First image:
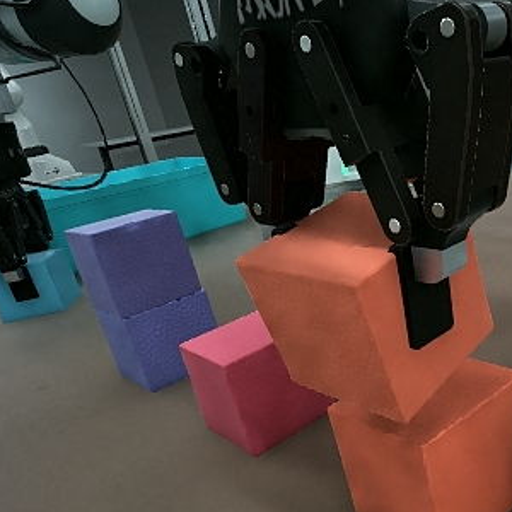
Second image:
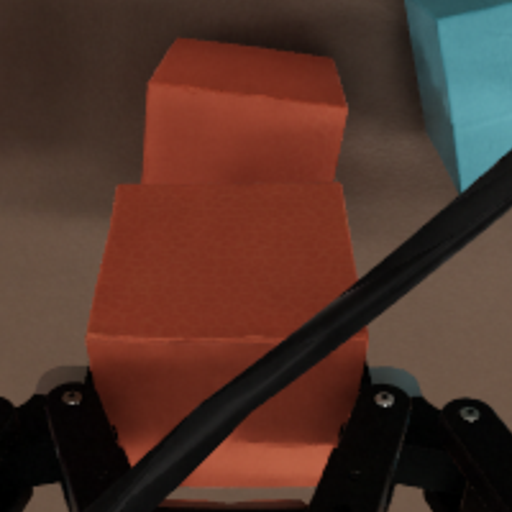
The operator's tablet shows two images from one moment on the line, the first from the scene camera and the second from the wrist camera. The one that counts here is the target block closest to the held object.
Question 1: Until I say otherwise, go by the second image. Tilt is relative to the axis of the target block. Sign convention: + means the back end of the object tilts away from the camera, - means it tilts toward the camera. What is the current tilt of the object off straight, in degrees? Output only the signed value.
+10
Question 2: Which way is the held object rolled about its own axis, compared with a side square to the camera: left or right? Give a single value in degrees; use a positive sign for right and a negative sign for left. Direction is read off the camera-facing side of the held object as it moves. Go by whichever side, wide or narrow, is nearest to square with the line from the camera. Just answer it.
0
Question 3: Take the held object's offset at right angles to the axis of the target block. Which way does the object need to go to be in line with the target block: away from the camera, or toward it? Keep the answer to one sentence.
It needs to go toward the camera.
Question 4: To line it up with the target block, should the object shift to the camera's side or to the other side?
the camera's side
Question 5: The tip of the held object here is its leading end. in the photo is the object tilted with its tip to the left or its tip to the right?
left
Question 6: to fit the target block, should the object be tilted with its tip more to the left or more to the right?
right
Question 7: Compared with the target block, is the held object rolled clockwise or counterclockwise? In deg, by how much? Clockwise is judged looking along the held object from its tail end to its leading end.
6° counterclockwise
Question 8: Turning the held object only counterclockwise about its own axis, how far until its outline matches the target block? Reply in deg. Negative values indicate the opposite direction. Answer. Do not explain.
-6
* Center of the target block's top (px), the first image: [425, 388]
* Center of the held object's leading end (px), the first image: [394, 356]
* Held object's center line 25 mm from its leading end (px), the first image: [377, 305]
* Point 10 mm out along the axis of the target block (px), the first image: [421, 368]
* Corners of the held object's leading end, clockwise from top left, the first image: [290, 384], [385, 304], [496, 328], [406, 426]
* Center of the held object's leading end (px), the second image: [229, 264]
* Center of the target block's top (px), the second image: [236, 190]
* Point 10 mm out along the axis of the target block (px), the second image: [234, 204]
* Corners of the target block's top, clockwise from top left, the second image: [147, 81], [349, 106], [315, 286], [136, 263]
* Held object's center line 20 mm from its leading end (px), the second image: [229, 312]
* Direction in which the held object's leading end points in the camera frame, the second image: [-0.01, -0.54, 0.84]
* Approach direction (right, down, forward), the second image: [0.05, -0.39, 0.92]
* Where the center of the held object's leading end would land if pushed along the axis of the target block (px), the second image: [234, 227]
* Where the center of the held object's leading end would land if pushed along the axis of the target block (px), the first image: [404, 403]
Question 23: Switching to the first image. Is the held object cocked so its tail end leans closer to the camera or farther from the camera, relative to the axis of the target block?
Closer
